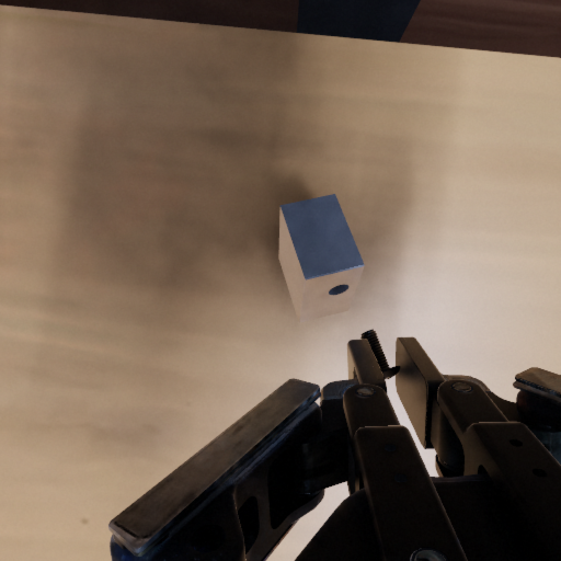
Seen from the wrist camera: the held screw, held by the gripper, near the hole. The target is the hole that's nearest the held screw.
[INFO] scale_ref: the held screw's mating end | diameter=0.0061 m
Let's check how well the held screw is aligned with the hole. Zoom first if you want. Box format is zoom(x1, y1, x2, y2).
zoom(260, 220, 440, 400)
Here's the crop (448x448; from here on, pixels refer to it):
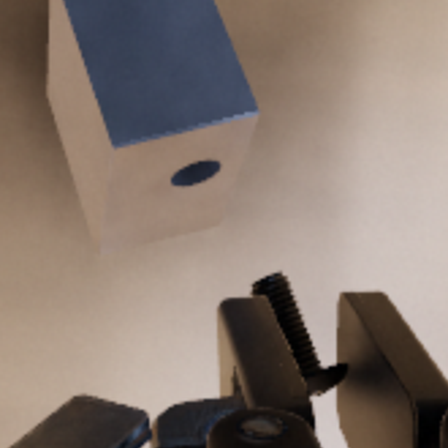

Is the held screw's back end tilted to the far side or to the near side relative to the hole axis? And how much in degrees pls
9 degrees to the far side

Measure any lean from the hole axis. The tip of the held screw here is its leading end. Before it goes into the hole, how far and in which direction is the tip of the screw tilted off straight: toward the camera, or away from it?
9° toward the camera

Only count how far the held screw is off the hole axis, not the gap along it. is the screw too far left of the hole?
no

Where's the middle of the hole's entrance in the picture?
[196, 173]

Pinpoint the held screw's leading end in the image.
[266, 277]

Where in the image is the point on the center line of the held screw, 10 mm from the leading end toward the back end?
[290, 341]

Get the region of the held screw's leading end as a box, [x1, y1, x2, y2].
[246, 270, 285, 285]

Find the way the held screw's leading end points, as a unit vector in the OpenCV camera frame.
[-0.30, -0.90, 0.31]

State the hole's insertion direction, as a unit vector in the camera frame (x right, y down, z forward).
[-0.26, -0.85, 0.45]

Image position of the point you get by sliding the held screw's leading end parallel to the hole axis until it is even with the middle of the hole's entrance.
[220, 158]

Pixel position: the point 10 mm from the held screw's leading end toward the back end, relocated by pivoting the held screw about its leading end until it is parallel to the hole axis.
[289, 339]

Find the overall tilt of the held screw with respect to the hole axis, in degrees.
9
